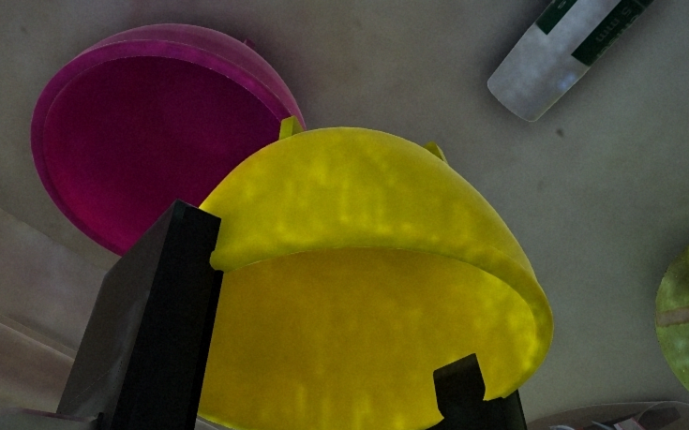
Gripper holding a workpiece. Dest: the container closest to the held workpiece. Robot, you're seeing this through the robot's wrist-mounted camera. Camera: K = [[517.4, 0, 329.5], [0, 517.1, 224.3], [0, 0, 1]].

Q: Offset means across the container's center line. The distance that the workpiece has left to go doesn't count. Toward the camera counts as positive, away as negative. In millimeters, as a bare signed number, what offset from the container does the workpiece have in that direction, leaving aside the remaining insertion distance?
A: 11.6
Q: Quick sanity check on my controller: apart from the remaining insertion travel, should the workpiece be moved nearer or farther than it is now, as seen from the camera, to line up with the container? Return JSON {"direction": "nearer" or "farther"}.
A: {"direction": "farther"}
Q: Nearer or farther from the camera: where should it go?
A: farther
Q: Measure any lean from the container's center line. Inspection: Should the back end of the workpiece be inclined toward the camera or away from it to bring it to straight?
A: The back end should be inclined 6° toward the camera.
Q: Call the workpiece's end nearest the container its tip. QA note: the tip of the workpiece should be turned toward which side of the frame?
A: Right
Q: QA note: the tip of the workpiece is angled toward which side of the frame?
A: Left
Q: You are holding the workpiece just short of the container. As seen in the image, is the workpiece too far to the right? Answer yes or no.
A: Yes
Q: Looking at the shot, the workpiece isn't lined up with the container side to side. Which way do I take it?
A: Left
